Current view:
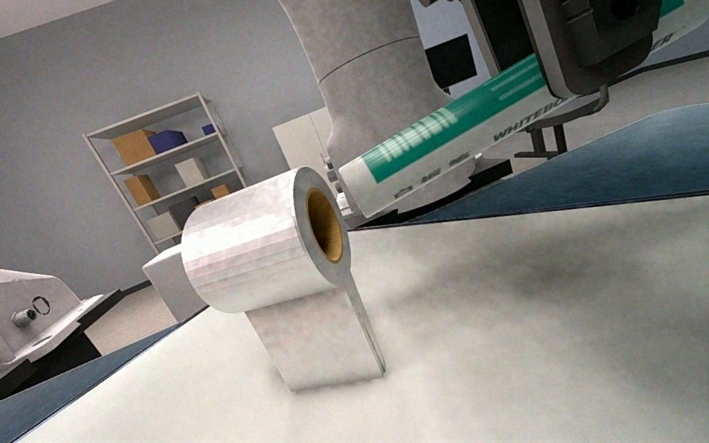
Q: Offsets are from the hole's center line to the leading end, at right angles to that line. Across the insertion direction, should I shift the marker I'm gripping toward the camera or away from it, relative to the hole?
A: I should shift it toward the camera.
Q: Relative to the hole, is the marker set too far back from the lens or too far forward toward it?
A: Too far back from the lens, 10.5 mm.
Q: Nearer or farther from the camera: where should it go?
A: nearer
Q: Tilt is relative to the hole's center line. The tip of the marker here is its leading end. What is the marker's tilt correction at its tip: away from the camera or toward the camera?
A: The tip needs 12° away from the camera.
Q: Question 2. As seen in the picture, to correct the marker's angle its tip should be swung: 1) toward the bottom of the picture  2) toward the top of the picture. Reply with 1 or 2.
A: 2
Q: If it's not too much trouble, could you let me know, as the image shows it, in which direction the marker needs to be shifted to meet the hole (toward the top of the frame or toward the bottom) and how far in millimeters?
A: Toward the bottom of the frame, 6.0 mm
